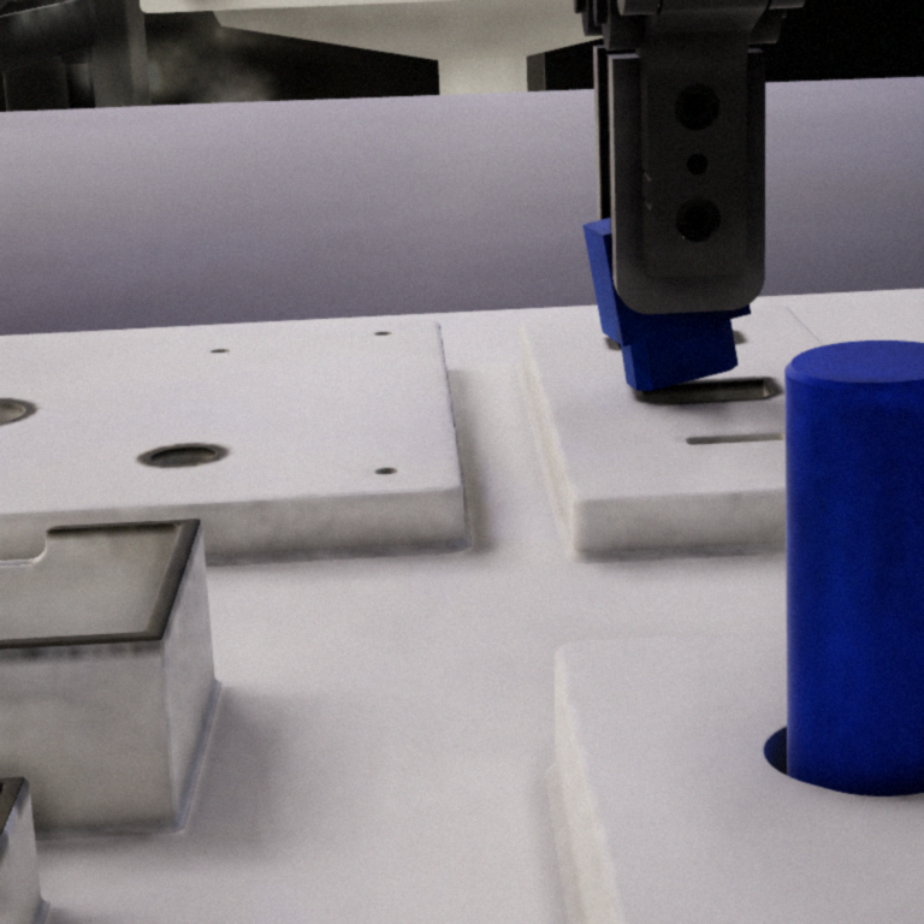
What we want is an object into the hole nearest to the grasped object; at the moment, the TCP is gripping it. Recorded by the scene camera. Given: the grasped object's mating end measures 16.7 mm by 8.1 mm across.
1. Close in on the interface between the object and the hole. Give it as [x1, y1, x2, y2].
[500, 190, 840, 530]
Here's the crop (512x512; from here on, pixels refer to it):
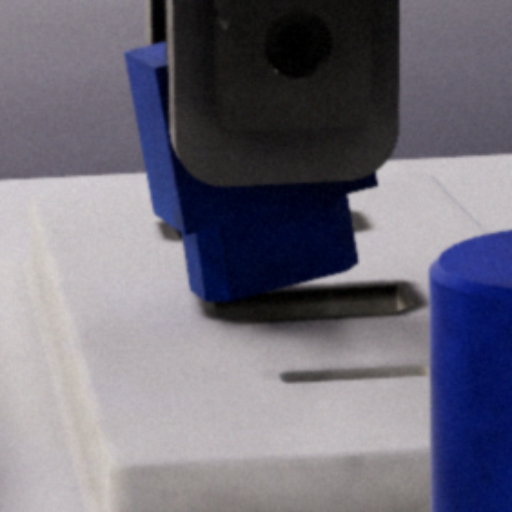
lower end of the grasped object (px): [277, 279]
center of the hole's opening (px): [312, 302]
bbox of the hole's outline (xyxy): [213, 284, 409, 319]
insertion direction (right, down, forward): [0.04, 0.96, 0.27]
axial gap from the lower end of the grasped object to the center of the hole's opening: 3.3 mm
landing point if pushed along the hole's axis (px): [277, 309]
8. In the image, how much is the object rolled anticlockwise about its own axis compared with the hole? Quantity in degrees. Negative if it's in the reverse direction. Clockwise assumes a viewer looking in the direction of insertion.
10
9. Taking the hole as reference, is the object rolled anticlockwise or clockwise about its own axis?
anticlockwise
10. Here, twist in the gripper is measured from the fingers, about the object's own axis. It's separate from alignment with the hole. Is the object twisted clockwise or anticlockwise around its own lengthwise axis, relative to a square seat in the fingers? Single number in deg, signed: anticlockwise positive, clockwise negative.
9
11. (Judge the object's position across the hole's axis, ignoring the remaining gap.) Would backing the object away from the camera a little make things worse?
No
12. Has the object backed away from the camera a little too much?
No
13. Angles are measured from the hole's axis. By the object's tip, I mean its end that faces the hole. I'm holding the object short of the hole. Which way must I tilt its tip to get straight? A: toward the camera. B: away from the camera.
A
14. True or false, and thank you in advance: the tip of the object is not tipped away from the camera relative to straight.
False
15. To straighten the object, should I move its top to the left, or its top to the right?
Top to the right
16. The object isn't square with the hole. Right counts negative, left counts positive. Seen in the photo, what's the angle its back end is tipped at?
8°
